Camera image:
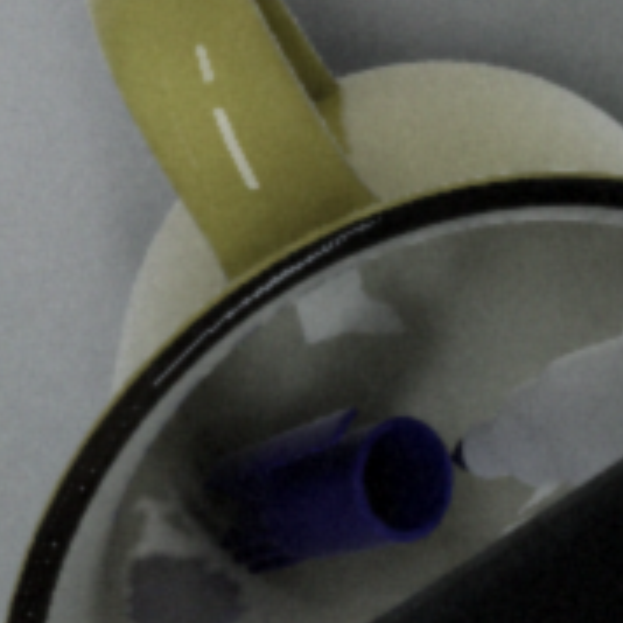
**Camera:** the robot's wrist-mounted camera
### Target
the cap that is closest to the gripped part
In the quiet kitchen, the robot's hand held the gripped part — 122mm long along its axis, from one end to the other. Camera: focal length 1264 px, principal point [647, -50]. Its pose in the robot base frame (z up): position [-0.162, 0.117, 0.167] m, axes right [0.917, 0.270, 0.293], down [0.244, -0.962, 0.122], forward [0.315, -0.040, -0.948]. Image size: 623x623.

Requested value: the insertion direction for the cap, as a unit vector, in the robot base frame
[-0.34, -0.60, -0.72]
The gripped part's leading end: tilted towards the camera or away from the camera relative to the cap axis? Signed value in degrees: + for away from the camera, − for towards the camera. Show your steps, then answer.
Leading end at [455, 457]
30 mm back along its center line: [590, 417]
If it were straight, that would be at [605, 415]
The difference has a component of 14.9 px towards the camera
At about 6.25 px/mm, that's 14.9 / 6.25 = 2.4 mm
Its rear end leans asin(2.4 / 30) = 5° that way, so its leading end points away from the camera
Answer: 5
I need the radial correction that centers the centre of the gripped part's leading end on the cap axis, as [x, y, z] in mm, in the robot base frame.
[-3.5, -1.0, 2.5]
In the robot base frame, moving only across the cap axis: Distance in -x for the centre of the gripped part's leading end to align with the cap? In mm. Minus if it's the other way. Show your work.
Move down in the image ≈ 0.8 mm, along [0.35, -0.79, 0.50]
Move away from the camera ≈ -4.3 mm, along [0.87, 0.08, -0.48]
x: 0.8 × 0.35 + -4.3 × 0.87 = -3.5 mm
Answer: 3.5
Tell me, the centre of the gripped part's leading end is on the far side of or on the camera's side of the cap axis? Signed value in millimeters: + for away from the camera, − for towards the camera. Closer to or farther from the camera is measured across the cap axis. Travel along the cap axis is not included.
4.3
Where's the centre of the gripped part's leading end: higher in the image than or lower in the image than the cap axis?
higher
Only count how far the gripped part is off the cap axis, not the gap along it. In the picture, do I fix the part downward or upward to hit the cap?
Fix it downward in the picture.
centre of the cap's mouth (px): [406, 477]
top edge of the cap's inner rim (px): [397, 426]
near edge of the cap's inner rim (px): [364, 489]
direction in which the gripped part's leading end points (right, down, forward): [-0.63, 0.42, 0.66]
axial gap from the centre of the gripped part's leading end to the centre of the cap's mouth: 5.5 mm
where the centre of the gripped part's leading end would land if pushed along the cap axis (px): [431, 464]
